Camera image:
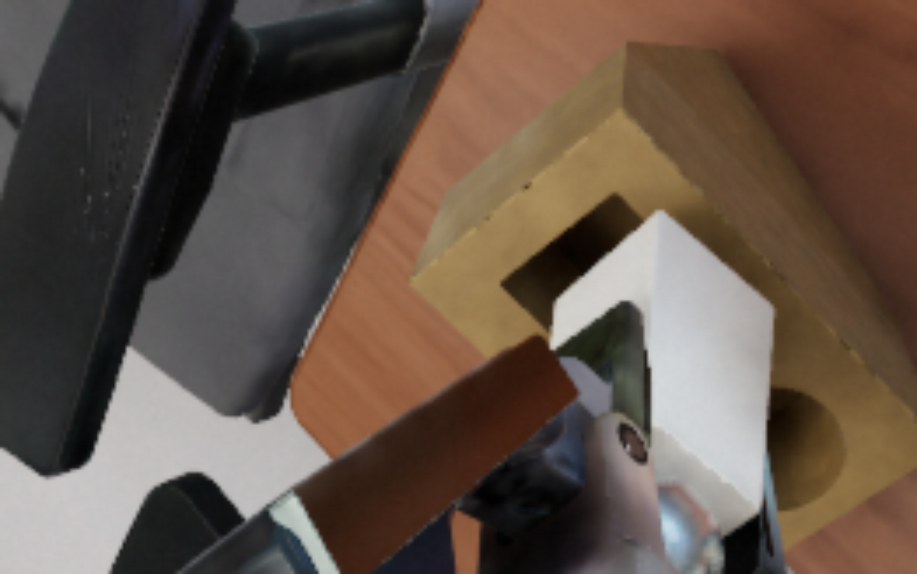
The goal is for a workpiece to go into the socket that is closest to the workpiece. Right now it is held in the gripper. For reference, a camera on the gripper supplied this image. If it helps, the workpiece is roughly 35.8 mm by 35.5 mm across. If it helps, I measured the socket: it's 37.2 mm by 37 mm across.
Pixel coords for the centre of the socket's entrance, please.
(609,291)

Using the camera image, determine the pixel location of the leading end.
(663,303)

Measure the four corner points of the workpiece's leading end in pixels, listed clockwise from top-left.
(553,299), (661,205), (776,306), (665,393)

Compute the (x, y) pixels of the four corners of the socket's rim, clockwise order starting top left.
(498,283), (615,190), (722,299), (603,386)

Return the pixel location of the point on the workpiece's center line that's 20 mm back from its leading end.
(658,361)

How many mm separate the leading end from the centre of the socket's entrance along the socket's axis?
5.6 mm

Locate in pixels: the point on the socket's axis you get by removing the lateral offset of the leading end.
(608,305)

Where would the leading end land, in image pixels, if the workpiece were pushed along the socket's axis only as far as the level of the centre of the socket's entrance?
(663,289)

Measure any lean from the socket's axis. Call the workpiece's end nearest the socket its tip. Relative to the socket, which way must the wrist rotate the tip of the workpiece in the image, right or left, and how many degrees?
Left, 3 degrees

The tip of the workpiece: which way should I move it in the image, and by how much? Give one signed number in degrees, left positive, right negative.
3°

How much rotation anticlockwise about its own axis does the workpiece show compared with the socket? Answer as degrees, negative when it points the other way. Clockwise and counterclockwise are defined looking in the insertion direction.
5

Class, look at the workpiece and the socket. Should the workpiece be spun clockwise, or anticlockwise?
clockwise

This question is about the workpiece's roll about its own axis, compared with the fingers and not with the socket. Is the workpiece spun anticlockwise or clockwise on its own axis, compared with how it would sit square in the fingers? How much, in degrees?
5° anticlockwise

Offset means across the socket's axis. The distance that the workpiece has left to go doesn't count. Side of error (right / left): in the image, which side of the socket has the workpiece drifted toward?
Right

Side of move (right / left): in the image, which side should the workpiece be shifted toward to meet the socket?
Left

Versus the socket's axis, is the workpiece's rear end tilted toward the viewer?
no

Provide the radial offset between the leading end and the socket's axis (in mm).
12.5
